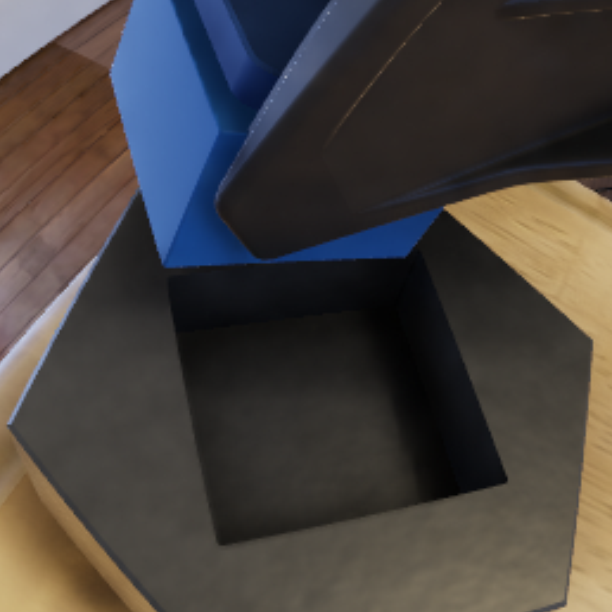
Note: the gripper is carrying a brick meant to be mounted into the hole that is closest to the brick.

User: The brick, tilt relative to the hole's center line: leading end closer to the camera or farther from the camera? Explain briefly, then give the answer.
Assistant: If it were straight, the brick would be seen about 45° from end-on
It's seen about 52° from end-on
Its top leans 52 - 45 = 7° farther from the camera, so its leading end points closer to the camera
Answer: Closer

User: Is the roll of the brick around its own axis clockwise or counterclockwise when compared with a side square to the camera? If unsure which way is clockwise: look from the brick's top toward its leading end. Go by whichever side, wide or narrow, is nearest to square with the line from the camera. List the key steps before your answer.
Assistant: Across its leading end, its midline runs from [131, 158] to [360, 166]
Square to the camera, that would run from [139, 107] to [367, 217]
So it's rolled about 35° counterclockwise
Answer: Counterclockwise

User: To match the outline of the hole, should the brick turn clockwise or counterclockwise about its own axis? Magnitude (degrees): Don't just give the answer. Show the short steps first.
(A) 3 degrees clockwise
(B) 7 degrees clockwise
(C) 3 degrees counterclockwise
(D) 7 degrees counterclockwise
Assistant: Across its leading end, its midline runs from [131, 158] to [360, 166]
Matched to the hole, that would run from [129, 147] to [364, 176]
So it's rolled about 7° counterclockwise
Answer: B

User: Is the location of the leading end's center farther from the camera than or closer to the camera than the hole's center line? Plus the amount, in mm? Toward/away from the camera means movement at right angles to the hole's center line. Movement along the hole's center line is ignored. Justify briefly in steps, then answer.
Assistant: Leading end at [254, 161], hole at [332, 378]
Gap along the axis ≈ 13.7 mm
Pushed straight in, it lands at [243, 231]
Its miss has a component of 122.8 px farther from the camera
Scale that way ≈ 6.27 px/mm
Offset = 122.8 / 6.27 = 19.6 mm
Answer: 19.6 mm farther

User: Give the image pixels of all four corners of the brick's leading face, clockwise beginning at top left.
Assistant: [108, 71], [319, 89], [407, 259], [162, 268]

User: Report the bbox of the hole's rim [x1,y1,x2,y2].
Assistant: [165, 249, 510, 545]

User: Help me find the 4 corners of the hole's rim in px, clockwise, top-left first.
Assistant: [165, 274], [420, 249], [510, 485], [217, 545]

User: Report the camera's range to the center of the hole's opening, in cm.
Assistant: 9.5 cm

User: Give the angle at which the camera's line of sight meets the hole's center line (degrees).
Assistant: 31

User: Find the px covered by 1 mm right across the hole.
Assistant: 8.0

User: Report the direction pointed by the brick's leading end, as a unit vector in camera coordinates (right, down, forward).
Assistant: [-0.45, 0.56, 0.70]

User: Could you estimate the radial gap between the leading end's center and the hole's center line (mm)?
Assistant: 25.2
